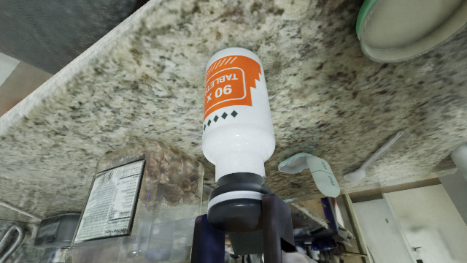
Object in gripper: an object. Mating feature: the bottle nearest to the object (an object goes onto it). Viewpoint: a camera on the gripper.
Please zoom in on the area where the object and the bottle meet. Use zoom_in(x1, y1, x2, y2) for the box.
zoom_in(190, 130, 290, 230)
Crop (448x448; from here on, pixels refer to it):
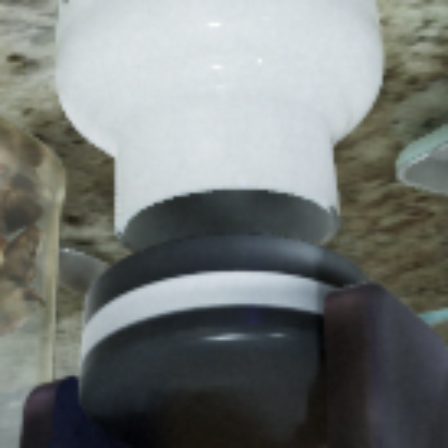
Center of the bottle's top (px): (228, 230)
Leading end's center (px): (230, 306)
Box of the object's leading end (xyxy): [84, 229, 375, 368]
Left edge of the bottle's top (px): (115, 236)
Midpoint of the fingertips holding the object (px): (222, 357)
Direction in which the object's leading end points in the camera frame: [-0.02, -0.72, 0.69]
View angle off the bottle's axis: 69 degrees
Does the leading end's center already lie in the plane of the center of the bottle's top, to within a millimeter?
No
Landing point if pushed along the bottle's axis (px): (226, 240)
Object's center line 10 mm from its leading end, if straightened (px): (234, 382)
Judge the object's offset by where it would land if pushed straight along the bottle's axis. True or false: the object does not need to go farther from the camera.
True
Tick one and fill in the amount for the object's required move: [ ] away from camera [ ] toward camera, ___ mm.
Toward camera, 4.1 mm
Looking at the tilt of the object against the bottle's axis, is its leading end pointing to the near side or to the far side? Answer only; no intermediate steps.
Far side
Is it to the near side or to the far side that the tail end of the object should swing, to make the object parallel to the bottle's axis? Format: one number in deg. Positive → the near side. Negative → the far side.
-10
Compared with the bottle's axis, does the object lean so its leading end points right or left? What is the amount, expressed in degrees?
Right, 1 degree
